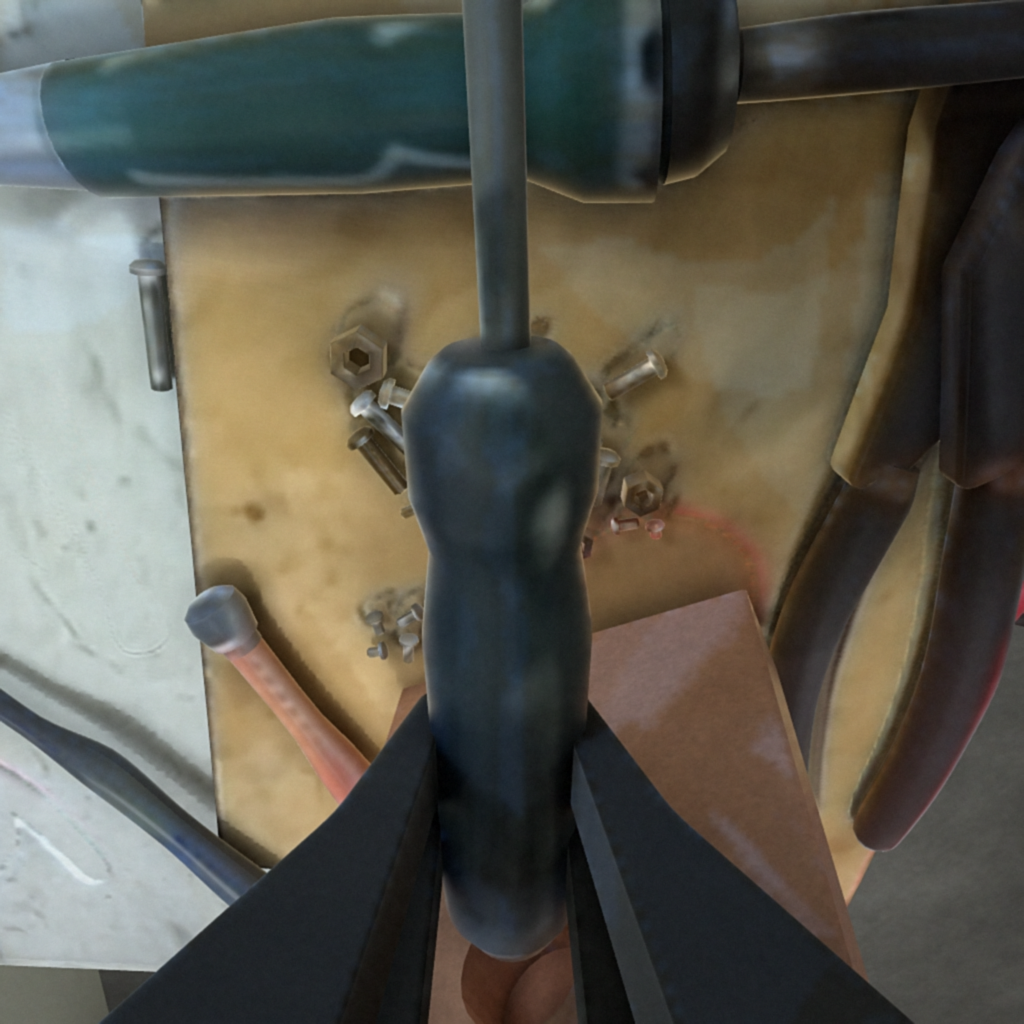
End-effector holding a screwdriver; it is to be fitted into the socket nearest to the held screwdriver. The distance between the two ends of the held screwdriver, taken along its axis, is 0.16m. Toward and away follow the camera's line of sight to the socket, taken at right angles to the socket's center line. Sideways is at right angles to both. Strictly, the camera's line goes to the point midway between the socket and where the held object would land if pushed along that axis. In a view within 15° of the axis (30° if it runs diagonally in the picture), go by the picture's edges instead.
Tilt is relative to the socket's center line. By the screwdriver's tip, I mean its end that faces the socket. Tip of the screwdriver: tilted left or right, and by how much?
Left by 21.1°

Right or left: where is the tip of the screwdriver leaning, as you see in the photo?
left

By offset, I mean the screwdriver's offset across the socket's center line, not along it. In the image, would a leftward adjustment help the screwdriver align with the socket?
Yes

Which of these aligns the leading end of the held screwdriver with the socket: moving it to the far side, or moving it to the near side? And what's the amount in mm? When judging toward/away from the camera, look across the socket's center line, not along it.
Far side, 2.0 mm

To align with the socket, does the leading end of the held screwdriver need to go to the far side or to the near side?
Far side
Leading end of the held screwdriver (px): (512, 918)
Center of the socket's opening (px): (520, 961)
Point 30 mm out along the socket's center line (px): (430, 842)
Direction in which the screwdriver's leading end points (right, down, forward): [0.01, 0.90, 0.44]
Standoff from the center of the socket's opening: 10.2 mm
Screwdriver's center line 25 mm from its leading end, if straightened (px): (434, 812)
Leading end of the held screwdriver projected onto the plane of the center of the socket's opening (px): (540, 956)
